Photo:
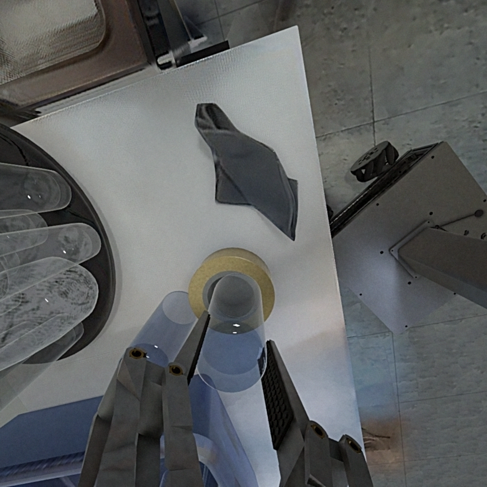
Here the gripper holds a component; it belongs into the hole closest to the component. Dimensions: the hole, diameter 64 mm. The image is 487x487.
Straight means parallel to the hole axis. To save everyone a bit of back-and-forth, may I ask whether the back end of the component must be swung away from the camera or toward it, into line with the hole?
Away
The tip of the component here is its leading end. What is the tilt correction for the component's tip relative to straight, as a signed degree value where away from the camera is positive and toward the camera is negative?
-7°
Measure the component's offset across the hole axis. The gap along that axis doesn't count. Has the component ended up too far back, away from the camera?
No
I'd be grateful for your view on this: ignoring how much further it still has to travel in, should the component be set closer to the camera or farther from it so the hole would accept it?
farther
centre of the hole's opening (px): x=231, y=297
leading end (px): x=237, y=295
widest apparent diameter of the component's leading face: 47 px
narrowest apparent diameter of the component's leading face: 45 px
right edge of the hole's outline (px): x=254, y=302
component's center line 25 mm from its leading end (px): x=236, y=304
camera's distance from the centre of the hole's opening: 28.1 cm
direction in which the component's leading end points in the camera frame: [0.01, -0.15, 0.99]
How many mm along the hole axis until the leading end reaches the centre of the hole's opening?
Can't tell exactly at this size: about 0 to 21 mm. A closer look would settle it.
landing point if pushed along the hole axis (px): x=237, y=294
